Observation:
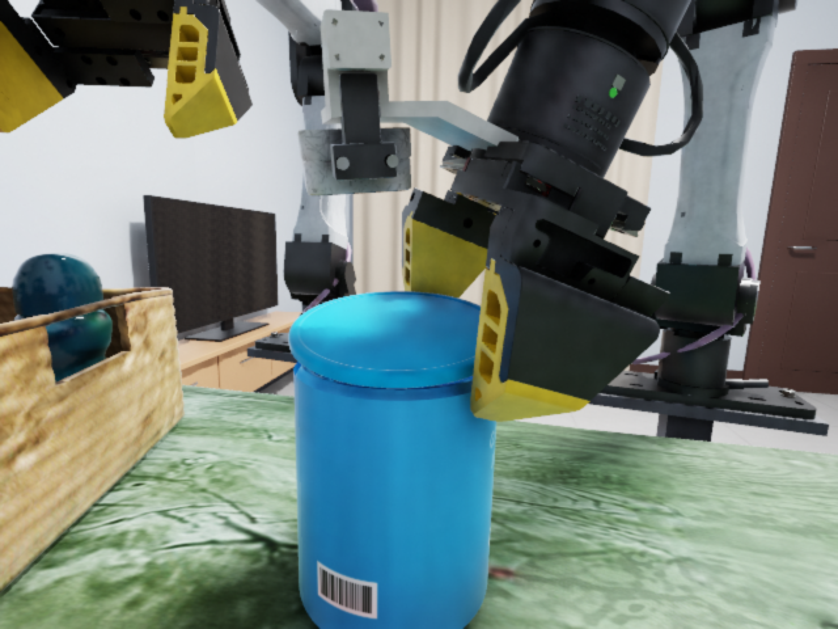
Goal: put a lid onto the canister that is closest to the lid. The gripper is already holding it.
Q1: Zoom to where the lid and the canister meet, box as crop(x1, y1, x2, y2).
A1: crop(210, 190, 540, 520)
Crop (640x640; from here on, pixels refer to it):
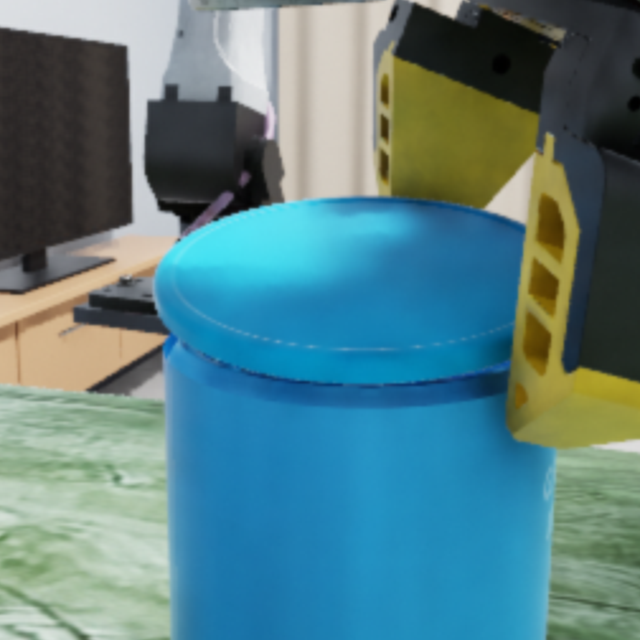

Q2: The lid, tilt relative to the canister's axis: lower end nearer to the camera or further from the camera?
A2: Further

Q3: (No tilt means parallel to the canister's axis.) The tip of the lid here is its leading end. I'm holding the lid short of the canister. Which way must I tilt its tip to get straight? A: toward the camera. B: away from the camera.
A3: A

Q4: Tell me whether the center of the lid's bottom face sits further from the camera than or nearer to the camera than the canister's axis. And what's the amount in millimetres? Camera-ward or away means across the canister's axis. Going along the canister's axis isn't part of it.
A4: Unclear from this view: probably between 4.0 mm nearer and 6.0 mm further. I'd look again from closer, or from another side.

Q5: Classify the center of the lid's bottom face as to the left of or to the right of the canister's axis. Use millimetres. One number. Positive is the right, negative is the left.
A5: 0.4

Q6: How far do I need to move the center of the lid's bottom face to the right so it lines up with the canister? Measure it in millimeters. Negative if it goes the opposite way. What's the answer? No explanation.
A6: -0.4
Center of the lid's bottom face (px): [368, 278]
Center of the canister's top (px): [365, 324]
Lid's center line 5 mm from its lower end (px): [368, 259]
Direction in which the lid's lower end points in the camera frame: [-0.02, 0.93, 0.36]
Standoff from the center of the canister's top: 11.6 mm
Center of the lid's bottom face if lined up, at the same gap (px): [366, 279]
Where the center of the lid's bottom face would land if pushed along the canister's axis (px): [367, 324]
